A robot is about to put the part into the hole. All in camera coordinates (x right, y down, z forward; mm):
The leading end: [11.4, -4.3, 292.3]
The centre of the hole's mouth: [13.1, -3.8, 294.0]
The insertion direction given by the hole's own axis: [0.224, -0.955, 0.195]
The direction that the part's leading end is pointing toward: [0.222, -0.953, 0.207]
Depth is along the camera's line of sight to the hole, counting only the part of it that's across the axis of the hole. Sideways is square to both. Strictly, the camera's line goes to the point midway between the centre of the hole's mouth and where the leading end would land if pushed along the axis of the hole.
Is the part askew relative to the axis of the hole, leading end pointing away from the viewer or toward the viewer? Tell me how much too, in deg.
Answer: 0.7° away
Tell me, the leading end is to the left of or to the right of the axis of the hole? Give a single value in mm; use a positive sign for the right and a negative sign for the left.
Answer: -1.7
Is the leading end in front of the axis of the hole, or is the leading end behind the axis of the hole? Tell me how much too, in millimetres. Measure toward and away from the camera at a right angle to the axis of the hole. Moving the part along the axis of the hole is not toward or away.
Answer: 1.7 mm in front
